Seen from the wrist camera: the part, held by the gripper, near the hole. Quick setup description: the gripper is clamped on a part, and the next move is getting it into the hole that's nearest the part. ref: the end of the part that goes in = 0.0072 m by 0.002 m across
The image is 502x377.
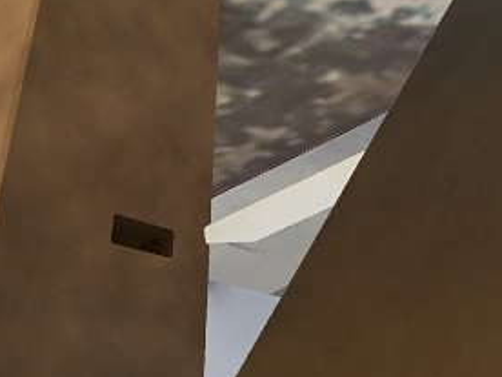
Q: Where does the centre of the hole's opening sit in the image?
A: (143, 236)
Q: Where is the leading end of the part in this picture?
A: (230, 234)
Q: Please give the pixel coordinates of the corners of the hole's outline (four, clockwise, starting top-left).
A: (113, 213), (174, 230), (172, 258), (110, 243)
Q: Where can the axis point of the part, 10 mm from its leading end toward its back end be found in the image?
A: (289, 206)
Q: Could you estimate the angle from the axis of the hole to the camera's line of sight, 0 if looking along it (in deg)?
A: 47
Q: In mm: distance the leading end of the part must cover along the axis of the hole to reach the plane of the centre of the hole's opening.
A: 11 mm
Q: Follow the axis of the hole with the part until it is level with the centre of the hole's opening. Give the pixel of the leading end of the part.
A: (155, 269)
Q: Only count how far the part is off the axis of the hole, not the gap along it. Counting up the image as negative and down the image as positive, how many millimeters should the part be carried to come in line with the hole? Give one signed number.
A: -4 mm
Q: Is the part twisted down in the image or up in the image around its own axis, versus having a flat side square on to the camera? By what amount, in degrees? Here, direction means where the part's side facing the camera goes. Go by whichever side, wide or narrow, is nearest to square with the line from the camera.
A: 20° up
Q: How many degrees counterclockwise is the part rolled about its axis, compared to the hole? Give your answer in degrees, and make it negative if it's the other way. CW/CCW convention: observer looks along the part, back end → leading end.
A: +12
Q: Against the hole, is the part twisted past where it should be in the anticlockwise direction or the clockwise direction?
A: anticlockwise
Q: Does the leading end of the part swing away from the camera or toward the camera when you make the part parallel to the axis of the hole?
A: toward
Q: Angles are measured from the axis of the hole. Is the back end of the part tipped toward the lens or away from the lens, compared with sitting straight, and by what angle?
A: Toward the lens, 9°
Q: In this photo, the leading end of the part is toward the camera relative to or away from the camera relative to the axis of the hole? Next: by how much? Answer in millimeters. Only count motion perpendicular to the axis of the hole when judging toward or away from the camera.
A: 0 mm
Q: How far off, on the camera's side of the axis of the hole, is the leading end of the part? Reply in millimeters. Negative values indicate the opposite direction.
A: 0
